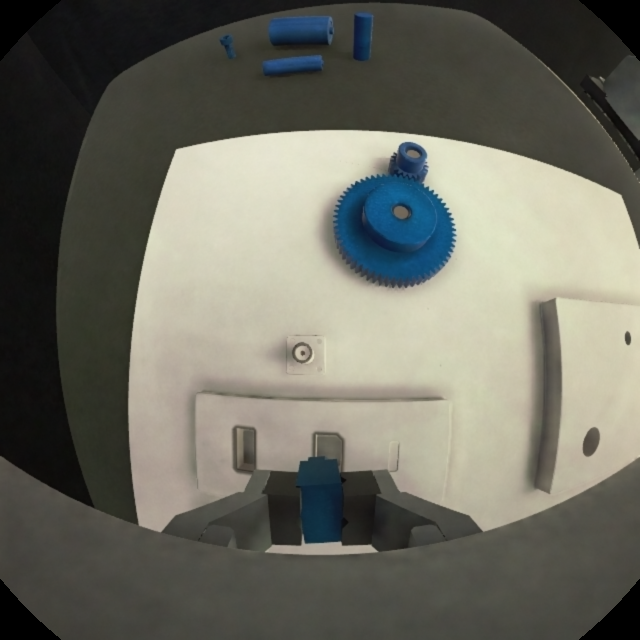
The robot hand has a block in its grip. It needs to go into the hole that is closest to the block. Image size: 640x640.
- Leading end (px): [321, 476]
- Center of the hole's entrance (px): [328, 456]
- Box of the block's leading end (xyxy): [308, 456, 333, 496]
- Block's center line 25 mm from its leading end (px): [322, 514]
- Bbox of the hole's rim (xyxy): [315, 434, 342, 477]
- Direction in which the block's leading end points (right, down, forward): [-0.01, 0.09, 1.00]
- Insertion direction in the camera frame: [0.06, 0.18, 0.98]
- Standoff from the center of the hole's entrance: 21.8 mm
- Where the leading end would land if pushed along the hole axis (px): [324, 459]
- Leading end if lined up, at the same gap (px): [326, 474]
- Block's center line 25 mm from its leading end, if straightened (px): [316, 507]
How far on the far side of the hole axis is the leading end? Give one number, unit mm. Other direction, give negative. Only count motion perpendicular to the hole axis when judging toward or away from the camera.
1.2
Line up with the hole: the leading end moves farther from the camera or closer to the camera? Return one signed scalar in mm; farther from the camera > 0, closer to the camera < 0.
-1.2
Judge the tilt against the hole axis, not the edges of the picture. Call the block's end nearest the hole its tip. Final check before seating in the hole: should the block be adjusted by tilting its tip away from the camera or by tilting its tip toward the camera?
It should be adjusted by tilting its tip 5° away from the camera.
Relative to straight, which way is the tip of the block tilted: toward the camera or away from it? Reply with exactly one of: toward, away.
toward
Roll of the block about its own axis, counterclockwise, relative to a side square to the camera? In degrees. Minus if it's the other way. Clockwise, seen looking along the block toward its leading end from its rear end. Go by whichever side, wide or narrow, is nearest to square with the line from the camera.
4
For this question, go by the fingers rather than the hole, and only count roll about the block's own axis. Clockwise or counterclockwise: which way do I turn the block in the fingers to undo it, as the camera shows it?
clockwise
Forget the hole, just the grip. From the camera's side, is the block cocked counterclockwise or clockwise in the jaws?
counterclockwise
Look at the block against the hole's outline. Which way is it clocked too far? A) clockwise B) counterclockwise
B
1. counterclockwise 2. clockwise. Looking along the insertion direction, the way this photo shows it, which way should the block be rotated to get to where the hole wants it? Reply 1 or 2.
2
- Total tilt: 7 degrees
